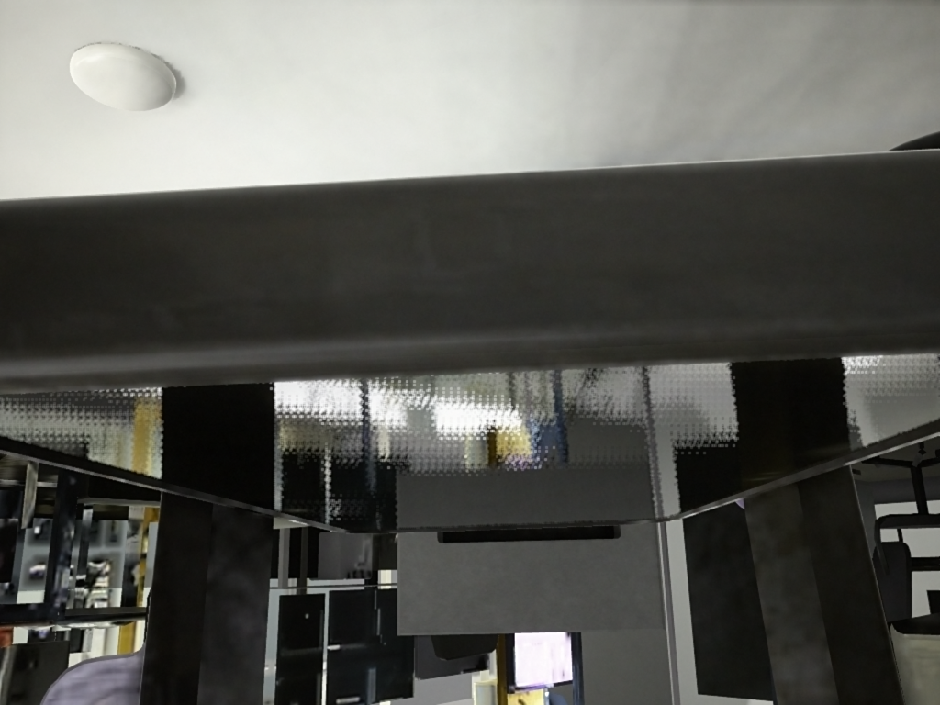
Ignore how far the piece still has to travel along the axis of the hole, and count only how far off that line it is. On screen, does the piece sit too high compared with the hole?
No
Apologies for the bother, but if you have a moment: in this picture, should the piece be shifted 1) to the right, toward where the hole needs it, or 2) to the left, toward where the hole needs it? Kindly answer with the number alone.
1
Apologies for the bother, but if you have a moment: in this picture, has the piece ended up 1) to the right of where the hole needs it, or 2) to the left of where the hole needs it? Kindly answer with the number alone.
2
